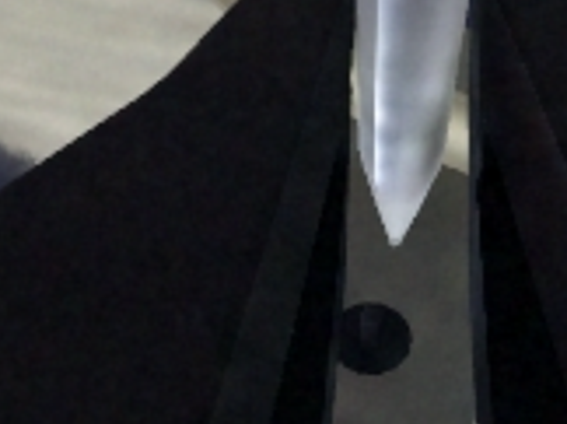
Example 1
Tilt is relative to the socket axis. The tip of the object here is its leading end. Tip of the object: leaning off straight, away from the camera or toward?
Away
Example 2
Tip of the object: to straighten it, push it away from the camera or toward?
Toward
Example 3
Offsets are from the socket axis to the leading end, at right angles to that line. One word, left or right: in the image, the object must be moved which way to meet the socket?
left
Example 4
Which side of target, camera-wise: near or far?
Far.
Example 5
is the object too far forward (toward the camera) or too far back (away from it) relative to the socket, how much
too far back, 2.8 mm
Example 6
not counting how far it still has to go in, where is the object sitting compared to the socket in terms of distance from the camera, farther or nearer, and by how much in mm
farther, 2.8 mm
